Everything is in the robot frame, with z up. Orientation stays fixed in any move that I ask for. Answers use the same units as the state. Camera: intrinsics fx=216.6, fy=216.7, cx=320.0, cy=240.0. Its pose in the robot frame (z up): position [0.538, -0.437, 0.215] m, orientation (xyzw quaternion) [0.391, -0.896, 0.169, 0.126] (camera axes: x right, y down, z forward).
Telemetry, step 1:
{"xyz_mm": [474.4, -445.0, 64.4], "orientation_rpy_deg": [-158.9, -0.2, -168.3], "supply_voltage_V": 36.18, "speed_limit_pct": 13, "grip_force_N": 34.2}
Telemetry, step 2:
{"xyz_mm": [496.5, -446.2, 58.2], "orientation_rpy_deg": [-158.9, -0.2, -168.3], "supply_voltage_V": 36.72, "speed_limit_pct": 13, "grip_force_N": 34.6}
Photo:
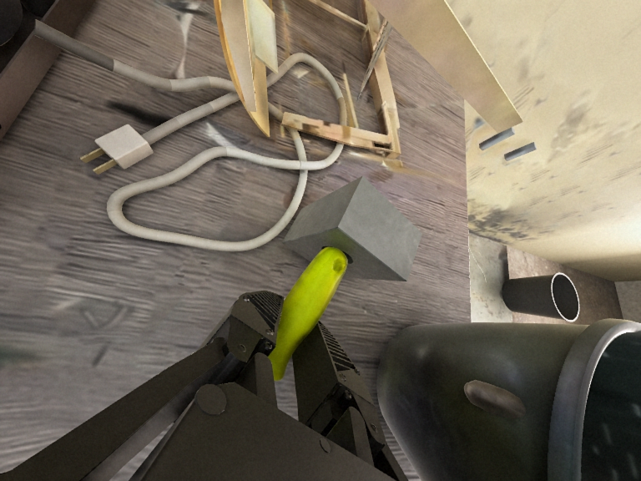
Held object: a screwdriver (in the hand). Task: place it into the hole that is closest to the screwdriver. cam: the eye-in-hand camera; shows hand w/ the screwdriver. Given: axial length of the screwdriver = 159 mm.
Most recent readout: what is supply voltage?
36.72 V
